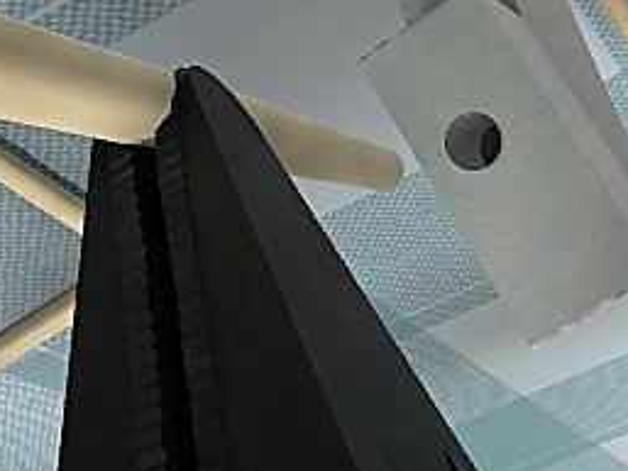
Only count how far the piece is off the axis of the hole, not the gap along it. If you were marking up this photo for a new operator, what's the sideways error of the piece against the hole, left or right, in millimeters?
Left, 4.4 mm
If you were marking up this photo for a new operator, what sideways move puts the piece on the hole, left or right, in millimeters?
Right, 4.4 mm
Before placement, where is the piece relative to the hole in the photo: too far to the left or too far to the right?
It's too far to the left.
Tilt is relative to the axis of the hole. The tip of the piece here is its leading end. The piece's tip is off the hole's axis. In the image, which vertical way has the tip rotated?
Down
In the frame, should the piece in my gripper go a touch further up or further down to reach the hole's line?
up
